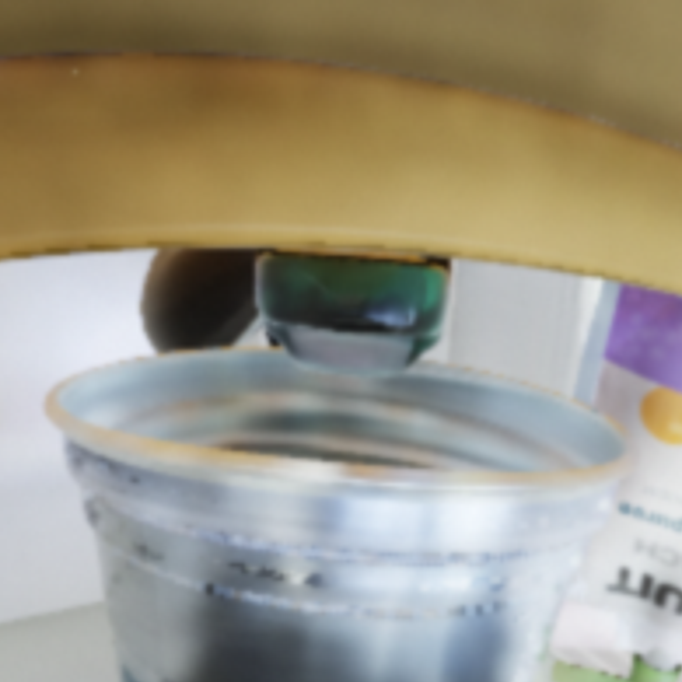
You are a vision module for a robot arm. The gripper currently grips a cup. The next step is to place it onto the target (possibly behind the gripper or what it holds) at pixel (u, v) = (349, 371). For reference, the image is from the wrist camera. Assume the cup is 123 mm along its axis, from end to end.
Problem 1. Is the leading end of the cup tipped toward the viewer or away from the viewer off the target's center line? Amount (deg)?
1° away
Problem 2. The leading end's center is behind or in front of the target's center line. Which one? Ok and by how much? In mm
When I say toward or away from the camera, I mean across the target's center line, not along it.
Can't tell exactly from this view: somewhere between 10.0 mm in front and 4.0 mm behind. I'd look again from closer, or from another side.
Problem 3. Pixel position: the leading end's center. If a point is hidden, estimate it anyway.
(344, 386)
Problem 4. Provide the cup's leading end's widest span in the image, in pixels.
599
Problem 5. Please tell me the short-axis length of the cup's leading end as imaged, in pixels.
117
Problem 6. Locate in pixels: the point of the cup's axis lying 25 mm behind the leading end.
(334, 526)
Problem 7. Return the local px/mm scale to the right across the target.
6.1
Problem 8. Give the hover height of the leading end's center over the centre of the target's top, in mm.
2.1
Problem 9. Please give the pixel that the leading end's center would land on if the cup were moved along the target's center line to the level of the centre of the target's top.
(345, 373)
